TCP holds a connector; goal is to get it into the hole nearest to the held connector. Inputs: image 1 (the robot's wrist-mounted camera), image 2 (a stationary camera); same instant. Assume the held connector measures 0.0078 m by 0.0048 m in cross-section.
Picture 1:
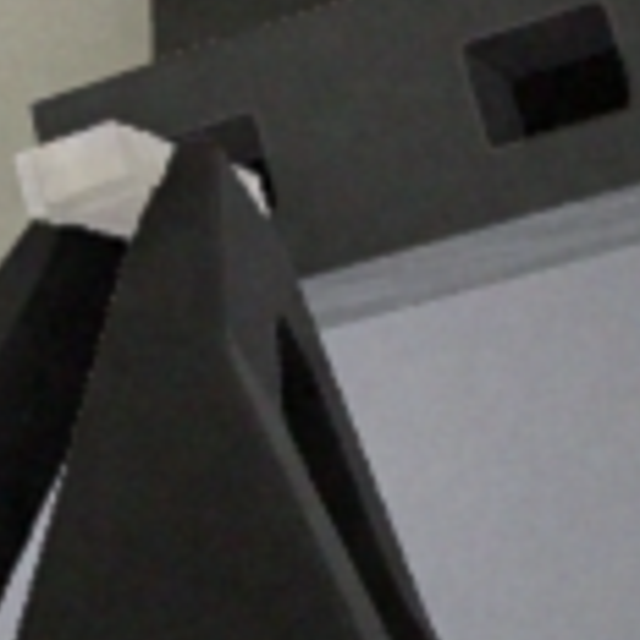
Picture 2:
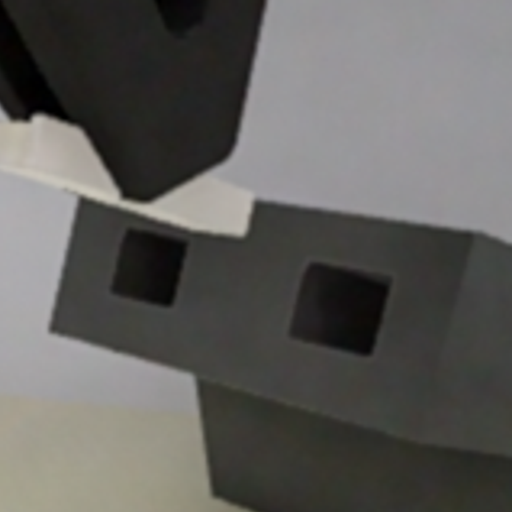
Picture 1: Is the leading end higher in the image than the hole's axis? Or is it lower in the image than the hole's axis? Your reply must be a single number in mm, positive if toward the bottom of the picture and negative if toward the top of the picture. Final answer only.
+2.2
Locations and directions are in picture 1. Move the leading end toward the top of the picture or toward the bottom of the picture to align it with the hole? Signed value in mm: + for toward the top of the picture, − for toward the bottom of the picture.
+2.2
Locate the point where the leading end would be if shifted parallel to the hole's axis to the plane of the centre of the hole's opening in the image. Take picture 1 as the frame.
(286, 237)
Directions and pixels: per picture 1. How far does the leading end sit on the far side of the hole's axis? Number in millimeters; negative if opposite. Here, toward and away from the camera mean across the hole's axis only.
-9.2
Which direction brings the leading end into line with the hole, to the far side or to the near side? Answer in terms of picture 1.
far side
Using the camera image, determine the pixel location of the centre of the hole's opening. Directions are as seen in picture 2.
(338, 308)
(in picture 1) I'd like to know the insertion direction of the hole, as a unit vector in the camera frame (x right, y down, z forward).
[0.46, 0.22, 0.86]
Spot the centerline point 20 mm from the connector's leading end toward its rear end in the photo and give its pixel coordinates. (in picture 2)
(95, 168)
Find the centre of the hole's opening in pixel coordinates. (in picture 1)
(202, 181)
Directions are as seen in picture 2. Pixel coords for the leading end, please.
(223, 211)
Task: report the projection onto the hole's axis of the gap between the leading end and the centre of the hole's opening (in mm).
16.4
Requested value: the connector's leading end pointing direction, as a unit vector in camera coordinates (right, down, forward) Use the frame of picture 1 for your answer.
[0.46, 0.21, 0.87]
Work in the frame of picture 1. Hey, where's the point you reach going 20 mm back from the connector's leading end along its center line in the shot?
(130, 187)
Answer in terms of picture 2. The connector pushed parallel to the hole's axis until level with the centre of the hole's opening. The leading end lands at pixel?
(311, 240)
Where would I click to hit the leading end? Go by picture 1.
(223, 216)
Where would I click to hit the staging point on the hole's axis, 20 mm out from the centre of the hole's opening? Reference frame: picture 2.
(229, 279)
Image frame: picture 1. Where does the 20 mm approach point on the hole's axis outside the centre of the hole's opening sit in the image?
(116, 149)
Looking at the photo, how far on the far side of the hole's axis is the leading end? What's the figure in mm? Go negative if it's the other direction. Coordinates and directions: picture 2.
+6.8
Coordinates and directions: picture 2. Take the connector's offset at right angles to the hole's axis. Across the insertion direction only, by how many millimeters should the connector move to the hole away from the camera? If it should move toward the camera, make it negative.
-6.8 mm
